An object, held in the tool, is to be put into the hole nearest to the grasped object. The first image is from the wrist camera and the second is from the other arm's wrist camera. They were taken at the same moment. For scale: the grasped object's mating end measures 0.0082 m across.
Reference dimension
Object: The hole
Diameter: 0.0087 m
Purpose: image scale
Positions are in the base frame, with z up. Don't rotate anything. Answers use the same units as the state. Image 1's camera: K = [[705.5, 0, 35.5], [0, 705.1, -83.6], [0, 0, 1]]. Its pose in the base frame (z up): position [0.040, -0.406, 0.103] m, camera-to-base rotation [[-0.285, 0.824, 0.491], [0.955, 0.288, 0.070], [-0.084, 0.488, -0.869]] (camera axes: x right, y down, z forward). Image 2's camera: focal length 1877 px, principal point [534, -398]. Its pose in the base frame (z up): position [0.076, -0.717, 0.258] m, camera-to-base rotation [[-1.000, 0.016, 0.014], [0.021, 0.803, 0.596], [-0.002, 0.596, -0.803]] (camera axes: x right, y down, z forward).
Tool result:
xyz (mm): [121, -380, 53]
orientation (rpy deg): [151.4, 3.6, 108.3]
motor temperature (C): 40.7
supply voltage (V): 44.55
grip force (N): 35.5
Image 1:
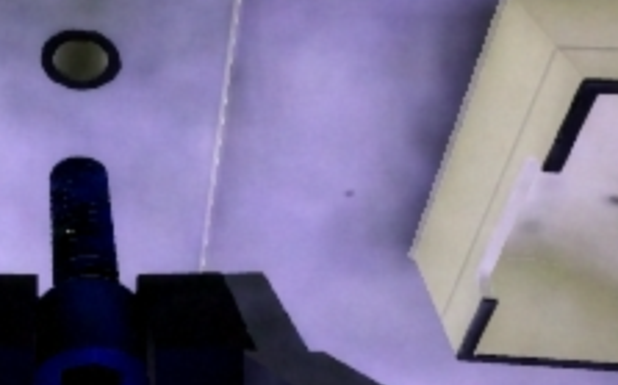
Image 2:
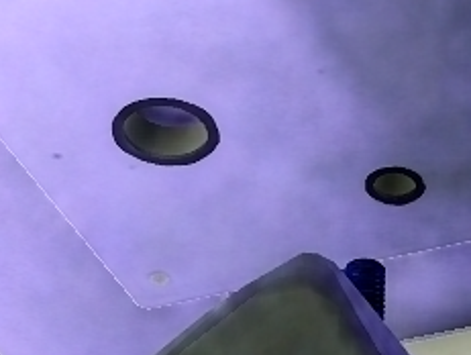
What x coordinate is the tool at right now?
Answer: 121 mm

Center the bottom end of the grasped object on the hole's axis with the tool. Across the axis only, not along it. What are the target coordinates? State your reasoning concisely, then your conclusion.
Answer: Now at [121, -380, 53]
Move by [-5, -2, 0]
x: 121 - 5 = 116
y: -380 - 2 = -382
z: 53 + 0 = 53
Final answer: [116, -382, 53]
